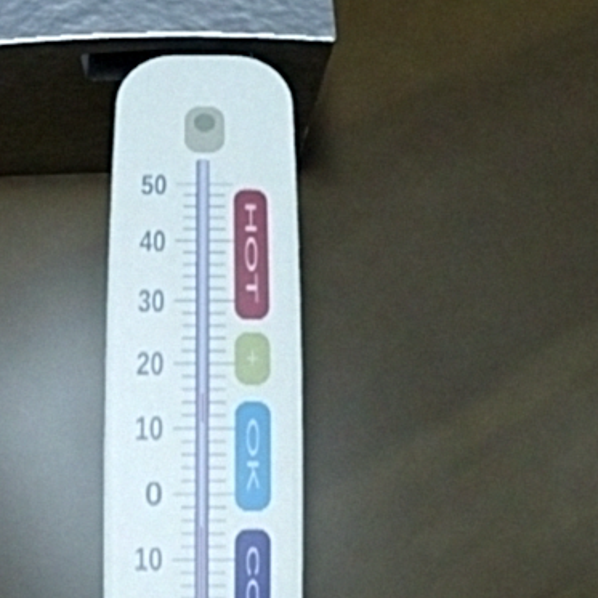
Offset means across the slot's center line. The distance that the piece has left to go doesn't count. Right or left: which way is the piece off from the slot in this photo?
It's off to the right.

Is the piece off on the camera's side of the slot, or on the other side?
the camera's side

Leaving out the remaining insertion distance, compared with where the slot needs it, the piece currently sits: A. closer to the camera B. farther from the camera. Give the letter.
A

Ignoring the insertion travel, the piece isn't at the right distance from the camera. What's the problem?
It's too close to the camera.
